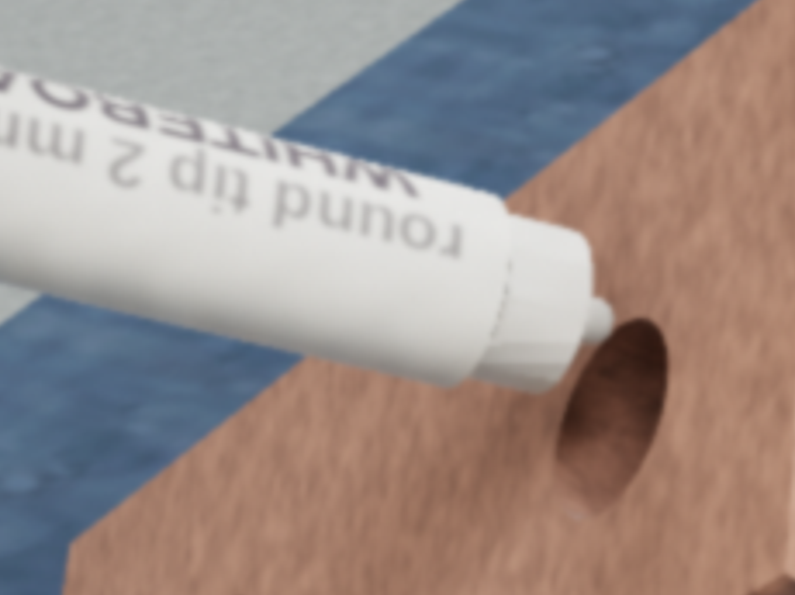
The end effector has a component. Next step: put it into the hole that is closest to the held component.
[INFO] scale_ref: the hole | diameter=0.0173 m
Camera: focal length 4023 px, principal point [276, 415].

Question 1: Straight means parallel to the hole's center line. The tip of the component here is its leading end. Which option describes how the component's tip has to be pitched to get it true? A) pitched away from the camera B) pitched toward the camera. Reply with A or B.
A
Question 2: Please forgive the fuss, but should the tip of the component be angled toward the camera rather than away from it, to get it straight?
No
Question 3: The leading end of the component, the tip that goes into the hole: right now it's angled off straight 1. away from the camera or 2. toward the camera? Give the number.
2
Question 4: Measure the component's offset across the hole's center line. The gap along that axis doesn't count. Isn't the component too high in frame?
Yes
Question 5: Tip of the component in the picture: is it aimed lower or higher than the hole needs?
higher
